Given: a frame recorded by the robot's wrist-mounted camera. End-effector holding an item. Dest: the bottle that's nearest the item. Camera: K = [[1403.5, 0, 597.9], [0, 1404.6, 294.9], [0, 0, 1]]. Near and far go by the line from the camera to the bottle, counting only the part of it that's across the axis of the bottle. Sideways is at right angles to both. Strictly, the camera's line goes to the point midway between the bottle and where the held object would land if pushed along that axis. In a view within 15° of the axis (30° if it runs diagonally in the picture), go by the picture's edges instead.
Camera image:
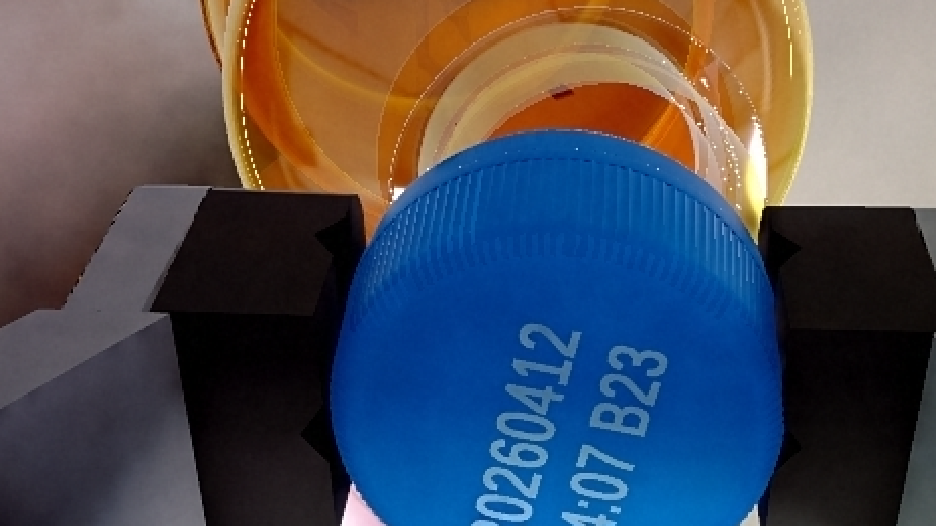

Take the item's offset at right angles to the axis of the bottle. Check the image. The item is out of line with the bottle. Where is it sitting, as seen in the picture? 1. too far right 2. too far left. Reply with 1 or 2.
2
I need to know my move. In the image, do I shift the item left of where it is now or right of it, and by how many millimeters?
Right of it, 4.9 mm
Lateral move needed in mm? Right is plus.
4.9 mm
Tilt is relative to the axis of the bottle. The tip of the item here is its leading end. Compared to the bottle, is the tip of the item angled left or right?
Right.
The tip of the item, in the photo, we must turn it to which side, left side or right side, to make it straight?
left
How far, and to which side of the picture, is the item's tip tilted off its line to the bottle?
14° to the right
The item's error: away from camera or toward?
Toward the camera.
